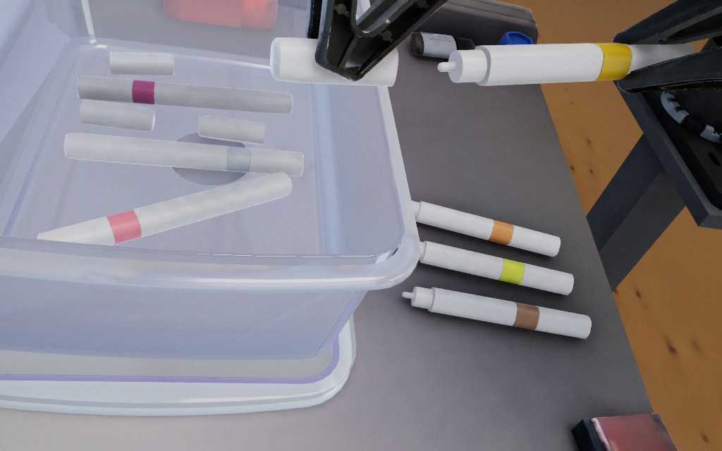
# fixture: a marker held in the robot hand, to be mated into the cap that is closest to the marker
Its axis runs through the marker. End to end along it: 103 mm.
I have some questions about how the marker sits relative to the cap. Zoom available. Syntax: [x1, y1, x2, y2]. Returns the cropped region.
[360, 0, 580, 220]
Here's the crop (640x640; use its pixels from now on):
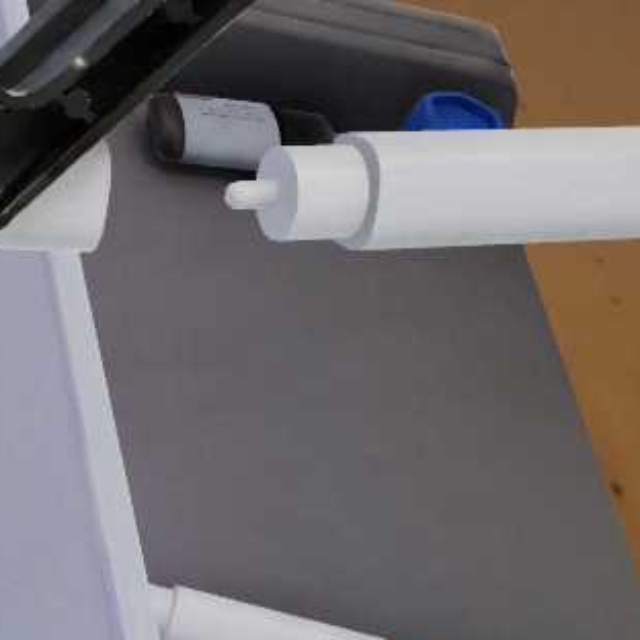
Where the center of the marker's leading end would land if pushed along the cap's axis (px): (87, 188)
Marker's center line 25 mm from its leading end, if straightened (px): (421, 206)

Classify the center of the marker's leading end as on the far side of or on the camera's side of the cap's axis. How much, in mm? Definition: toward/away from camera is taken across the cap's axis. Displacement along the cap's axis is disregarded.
0.1 mm to the camera's side
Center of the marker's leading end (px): (226, 195)
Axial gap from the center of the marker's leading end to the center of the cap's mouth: 16.5 mm
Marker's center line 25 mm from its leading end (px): (420, 189)
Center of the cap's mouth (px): (87, 190)
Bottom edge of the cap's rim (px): (84, 242)

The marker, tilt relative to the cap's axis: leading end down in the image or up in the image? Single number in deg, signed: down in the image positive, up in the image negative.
+4

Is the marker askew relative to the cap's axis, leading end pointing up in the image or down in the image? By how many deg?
4 deg down
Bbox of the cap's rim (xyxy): [69, 137, 106, 241]
